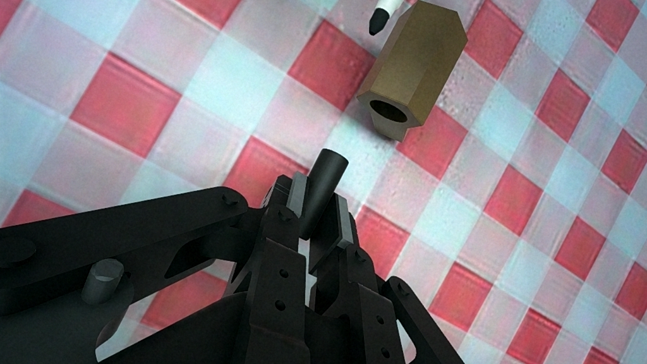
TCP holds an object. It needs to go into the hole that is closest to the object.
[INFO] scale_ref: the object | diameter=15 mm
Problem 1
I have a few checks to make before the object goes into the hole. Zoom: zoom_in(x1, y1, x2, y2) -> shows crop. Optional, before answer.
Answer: zoom_in(240, 10, 480, 250)
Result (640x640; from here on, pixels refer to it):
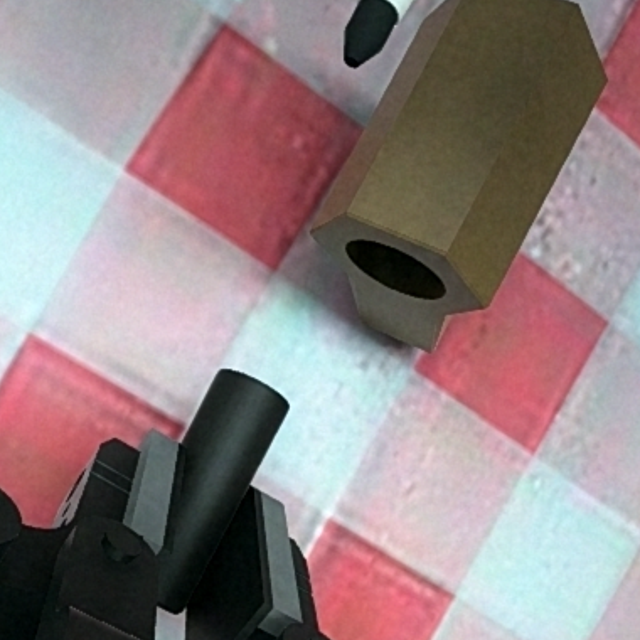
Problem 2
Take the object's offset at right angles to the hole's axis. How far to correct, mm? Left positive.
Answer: -12.6 mm
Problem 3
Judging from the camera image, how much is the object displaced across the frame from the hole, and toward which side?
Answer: 12.6 mm toward the left
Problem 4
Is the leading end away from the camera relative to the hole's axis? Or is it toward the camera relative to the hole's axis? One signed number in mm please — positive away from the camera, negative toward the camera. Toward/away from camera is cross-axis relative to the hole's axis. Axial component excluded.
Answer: -0.9
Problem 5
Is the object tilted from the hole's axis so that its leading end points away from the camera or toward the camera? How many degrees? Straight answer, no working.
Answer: Away, 7 degrees
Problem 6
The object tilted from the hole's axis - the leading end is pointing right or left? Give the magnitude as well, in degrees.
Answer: Left, 1 degree
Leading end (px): (253, 389)
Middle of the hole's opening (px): (394, 270)
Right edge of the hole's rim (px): (443, 296)
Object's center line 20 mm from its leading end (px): (204, 485)
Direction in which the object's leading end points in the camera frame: [0.45, -0.88, 0.16]
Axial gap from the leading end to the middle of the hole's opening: 32.0 mm
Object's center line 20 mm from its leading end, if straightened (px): (202, 485)
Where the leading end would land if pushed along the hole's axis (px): (335, 237)
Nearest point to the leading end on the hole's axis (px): (314, 422)
